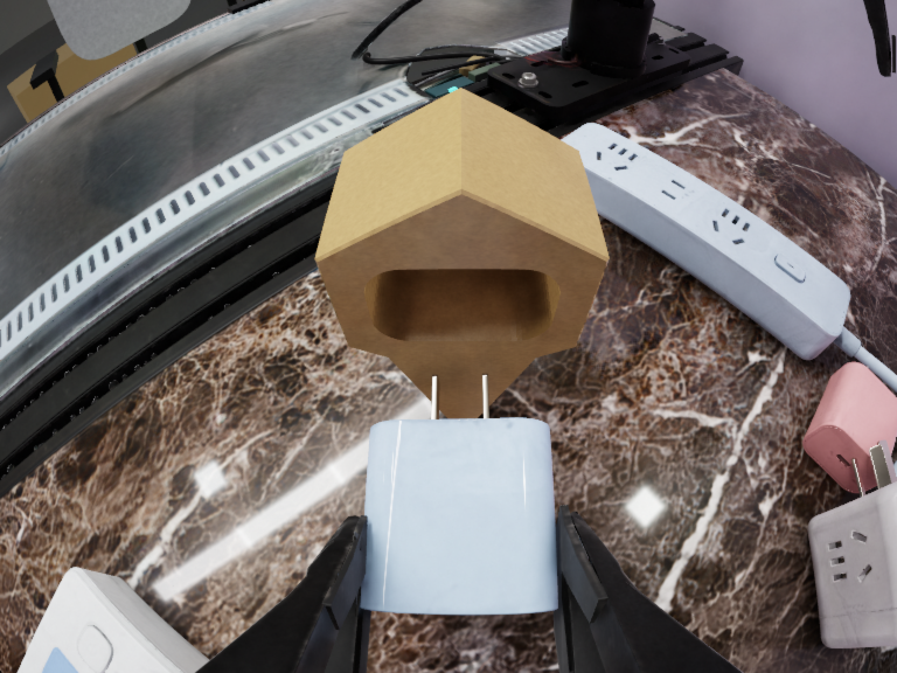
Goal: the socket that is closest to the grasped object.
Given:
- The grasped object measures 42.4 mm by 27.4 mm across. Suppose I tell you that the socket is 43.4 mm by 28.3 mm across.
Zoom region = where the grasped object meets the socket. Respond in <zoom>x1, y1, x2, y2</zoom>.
<zoom>250, 200, 710, 660</zoom>
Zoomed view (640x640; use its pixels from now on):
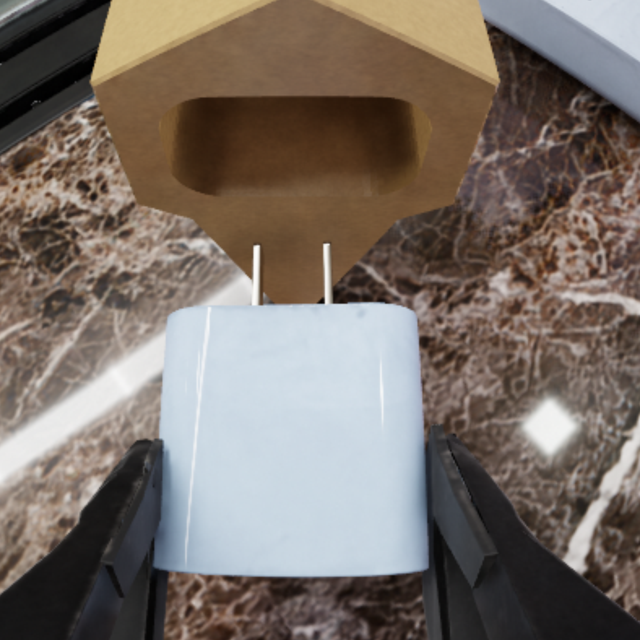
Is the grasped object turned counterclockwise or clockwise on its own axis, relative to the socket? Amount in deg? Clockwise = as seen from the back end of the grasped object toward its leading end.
3 degrees counterclockwise
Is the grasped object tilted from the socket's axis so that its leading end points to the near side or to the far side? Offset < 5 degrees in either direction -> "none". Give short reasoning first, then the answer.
If it were straight, the grasped object would be seen about 63° from end-on
It's seen about 66° from end-on
Its back end leans 66 - 63 = 3° to the far side, so its leading end points to the near side
=> none
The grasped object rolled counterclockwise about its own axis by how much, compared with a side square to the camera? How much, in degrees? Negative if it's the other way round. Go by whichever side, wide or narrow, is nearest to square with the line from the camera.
3
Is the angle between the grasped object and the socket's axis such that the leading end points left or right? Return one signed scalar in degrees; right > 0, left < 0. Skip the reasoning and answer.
0
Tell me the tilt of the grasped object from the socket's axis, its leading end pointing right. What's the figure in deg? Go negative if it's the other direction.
0
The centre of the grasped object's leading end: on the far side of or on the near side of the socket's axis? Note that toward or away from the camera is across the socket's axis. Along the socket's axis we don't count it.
Far side
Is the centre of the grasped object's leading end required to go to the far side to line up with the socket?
No
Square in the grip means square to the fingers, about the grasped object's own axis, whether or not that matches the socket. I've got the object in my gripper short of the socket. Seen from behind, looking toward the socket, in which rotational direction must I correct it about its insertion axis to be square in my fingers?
Clockwise
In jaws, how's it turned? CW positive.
-4°
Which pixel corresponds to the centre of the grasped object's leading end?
(292, 247)
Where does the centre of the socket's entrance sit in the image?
(295, 152)
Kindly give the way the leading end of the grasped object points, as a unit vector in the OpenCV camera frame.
[0.01, -0.87, 0.49]
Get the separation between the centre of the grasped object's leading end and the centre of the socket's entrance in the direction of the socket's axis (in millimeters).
7.0
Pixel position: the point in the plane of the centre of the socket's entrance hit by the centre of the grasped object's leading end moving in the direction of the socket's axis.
(292, 214)
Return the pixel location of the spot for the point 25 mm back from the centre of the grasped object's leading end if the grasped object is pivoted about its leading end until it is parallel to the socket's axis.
(291, 378)
